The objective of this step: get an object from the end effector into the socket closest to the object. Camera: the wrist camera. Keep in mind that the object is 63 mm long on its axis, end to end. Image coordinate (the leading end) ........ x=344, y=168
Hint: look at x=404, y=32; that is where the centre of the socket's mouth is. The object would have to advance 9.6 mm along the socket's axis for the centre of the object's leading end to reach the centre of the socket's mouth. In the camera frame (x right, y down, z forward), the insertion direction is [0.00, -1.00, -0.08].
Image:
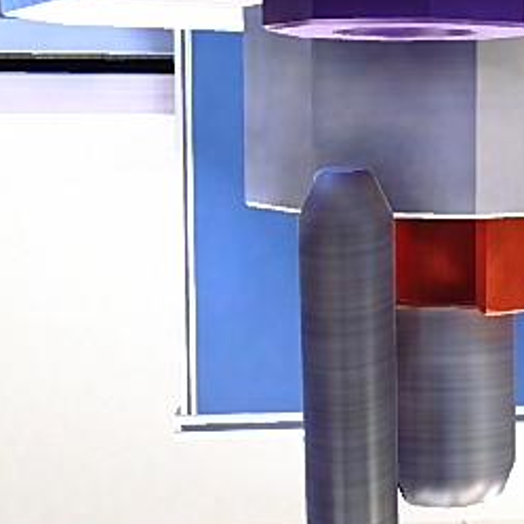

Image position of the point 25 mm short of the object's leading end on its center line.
x=352, y=496
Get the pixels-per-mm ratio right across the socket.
14.5
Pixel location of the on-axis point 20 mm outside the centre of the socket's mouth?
x=405, y=319
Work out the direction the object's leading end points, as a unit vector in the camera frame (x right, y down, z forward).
[0.00, -0.99, -0.17]
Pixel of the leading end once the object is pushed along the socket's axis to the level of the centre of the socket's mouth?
x=344, y=34
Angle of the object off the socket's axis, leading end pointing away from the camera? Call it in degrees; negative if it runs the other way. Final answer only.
-5
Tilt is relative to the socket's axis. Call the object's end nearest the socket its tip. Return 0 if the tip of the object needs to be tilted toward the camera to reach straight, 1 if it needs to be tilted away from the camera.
1
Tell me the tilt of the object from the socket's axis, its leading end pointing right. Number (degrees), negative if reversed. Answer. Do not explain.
-1
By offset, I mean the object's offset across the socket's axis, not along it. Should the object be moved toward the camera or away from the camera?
toward the camera
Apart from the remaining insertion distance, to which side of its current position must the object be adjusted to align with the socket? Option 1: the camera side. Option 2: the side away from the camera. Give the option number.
1
